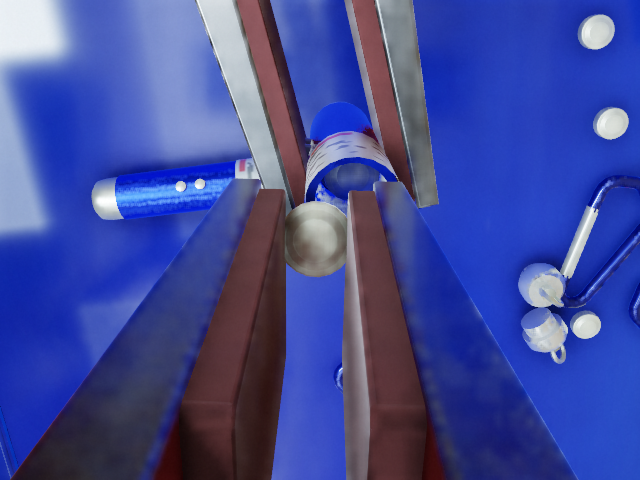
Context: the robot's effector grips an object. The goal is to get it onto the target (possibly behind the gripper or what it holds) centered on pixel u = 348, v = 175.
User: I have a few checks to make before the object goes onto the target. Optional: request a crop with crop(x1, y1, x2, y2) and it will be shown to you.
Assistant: crop(240, 100, 420, 280)
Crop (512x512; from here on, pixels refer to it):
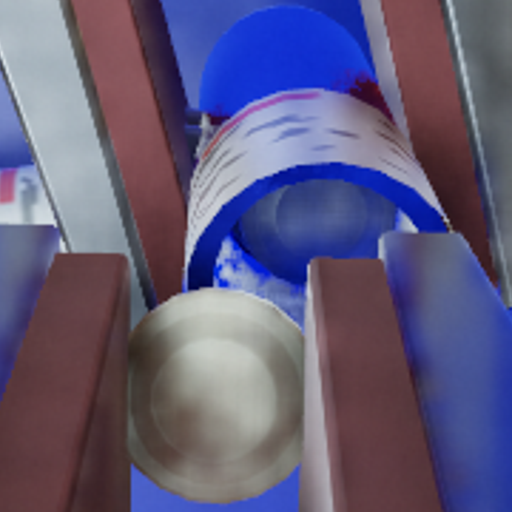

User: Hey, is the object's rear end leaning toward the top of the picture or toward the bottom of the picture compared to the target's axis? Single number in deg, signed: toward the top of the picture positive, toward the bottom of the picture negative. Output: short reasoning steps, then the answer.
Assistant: Leading end at [217, 390]
10 mm back along its center line: [210, 419]
If it were straight, that would be at [210, 481]
The difference has a component of 59.1 px toward the top of the picture
At about 24.78 px/mm, that's 59.1 / 24.78 = 2.4 mm
Its rear end leans asin(2.4 / 10) = 14° that way, so its leading end points toward the bottom of the picture
So: 14

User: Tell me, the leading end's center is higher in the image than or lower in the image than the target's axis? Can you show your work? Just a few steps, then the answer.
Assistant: Leading end at [217, 390], target at [308, 215]
Gap along the axis ≈ 22.8 mm
Pushed straight on, it lands at [227, 251]
Its miss has a component of 36.9 px toward the bottom of the picture
Scale that way ≈ 17.51 px/mm
Offset = 36.9 / 17.51 = 2.1 mm
So: Lower
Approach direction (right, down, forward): [0.02, -0.34, 0.94]
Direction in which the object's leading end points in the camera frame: [0.02, -0.11, 0.99]
